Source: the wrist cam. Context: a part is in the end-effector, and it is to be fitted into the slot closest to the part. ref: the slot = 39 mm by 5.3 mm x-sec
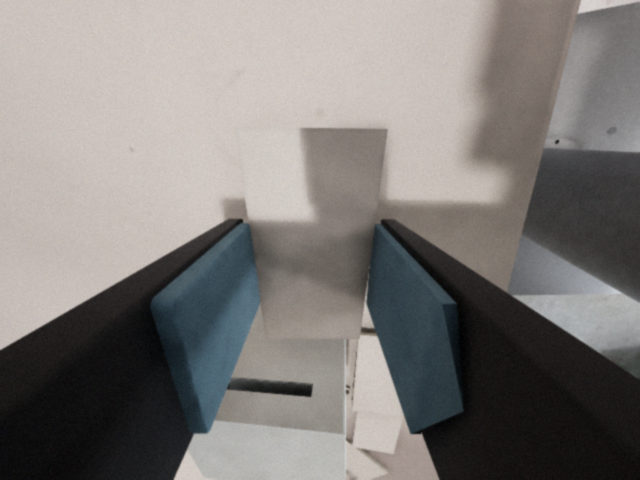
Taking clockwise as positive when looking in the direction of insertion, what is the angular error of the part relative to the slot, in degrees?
-7°
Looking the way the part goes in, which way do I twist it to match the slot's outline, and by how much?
Clockwise, 7°
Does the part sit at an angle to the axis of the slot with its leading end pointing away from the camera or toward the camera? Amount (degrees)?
Away, 3°
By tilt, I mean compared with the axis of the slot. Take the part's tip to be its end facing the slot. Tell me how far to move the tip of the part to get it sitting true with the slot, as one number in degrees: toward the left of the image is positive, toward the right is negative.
-3°
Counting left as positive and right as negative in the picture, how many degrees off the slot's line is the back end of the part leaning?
-3°
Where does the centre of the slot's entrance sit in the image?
(266, 386)
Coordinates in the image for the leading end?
(312, 336)
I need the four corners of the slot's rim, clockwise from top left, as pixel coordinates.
(226, 376), (313, 383), (311, 397), (219, 388)
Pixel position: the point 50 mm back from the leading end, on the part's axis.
(312, 214)
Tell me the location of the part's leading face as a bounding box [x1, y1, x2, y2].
[265, 333, 359, 339]
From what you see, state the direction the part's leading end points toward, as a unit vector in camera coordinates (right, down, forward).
[-0.01, 0.89, 0.45]
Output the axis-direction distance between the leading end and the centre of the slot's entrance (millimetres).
24.0 mm
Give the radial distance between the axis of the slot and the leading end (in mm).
21.4 mm
